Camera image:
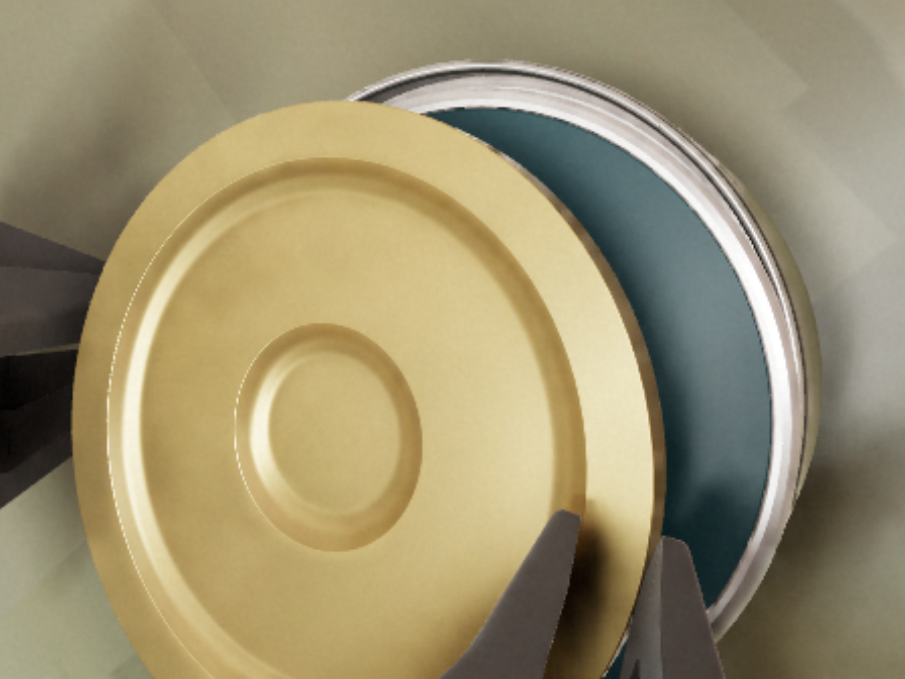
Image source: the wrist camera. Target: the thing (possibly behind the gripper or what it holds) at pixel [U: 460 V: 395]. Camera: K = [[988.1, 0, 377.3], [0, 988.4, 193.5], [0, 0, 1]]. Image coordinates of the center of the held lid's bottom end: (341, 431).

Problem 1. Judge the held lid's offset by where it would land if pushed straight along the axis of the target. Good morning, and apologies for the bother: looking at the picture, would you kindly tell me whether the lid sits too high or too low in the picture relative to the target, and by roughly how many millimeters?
Too low, by 0.8 mm

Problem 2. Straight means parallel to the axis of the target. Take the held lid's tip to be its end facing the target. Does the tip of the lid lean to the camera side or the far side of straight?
It leans to the camera side, by 4°.

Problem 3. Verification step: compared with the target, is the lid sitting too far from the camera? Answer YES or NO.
YES

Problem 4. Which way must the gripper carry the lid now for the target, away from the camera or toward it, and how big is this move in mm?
Toward the camera, 19.4 mm.

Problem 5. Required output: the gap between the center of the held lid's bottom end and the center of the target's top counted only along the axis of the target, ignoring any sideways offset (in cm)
0.83

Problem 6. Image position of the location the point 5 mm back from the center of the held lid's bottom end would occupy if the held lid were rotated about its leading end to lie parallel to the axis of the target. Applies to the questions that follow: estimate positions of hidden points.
(327, 434)

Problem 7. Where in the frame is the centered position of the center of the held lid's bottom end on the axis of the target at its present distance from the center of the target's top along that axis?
(440, 400)

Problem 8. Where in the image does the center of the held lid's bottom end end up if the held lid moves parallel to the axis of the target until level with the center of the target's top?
(364, 425)
